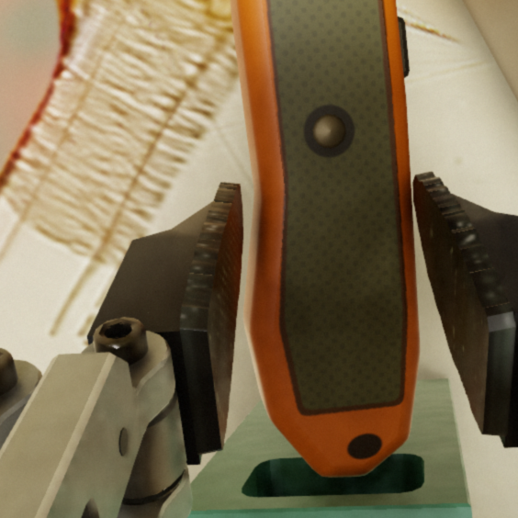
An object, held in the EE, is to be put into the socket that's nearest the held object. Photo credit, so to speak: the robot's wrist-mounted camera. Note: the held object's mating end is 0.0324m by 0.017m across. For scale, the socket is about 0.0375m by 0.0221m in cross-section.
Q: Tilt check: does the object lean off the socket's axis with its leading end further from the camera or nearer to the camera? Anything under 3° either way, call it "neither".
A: Further
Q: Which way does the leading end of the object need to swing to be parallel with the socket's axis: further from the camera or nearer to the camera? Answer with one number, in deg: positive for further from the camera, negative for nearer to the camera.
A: -9
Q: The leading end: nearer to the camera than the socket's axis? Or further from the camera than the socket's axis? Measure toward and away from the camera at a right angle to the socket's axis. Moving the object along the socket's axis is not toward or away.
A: Nearer
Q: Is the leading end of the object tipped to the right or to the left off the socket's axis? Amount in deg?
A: 0°
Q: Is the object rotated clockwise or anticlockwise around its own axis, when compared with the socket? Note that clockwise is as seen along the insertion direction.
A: Anticlockwise
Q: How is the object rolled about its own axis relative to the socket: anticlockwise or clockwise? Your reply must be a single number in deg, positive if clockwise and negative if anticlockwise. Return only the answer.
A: -21
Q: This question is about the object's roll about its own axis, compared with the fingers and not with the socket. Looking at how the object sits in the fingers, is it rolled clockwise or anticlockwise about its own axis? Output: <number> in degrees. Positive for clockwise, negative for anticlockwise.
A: -12
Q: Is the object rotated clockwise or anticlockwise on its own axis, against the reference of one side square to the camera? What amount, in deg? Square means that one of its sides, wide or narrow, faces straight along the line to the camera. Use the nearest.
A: Anticlockwise, 13°
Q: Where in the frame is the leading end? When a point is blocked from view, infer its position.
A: [345, 464]
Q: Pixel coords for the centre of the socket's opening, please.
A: [334, 474]
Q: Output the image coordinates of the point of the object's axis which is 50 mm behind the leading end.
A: [325, 230]
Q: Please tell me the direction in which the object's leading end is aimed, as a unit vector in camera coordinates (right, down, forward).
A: [0.08, 0.99, 0.15]
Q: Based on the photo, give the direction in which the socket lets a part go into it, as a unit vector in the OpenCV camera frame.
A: [0.09, 1.00, -0.01]
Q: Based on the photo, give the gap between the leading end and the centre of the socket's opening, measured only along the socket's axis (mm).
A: 2.4 mm
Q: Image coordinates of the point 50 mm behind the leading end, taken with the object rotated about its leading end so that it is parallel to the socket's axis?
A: [323, 226]
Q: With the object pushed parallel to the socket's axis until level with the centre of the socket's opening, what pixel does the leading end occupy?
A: [346, 475]
